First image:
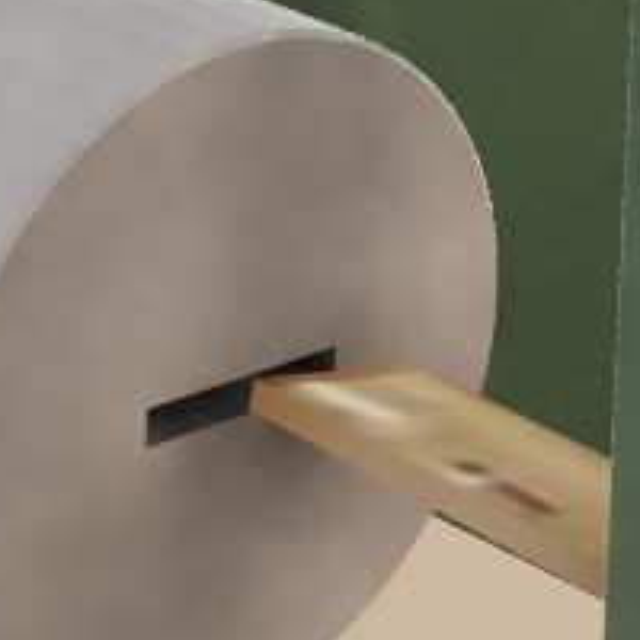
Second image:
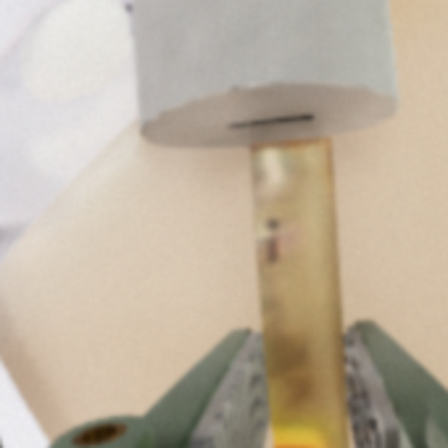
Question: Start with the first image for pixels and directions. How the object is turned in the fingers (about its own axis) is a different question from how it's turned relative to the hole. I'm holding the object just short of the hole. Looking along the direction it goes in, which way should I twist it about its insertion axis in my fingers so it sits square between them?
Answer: Counterclockwise
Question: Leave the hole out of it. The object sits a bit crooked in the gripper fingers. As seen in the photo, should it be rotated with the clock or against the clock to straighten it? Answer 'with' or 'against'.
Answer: against
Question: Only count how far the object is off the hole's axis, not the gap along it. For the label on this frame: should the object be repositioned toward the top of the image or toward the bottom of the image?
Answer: Bottom
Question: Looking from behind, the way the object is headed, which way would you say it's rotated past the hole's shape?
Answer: Clockwise.
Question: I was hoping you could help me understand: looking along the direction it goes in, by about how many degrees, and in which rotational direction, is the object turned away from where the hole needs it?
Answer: 12° clockwise
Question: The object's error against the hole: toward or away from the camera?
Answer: Away
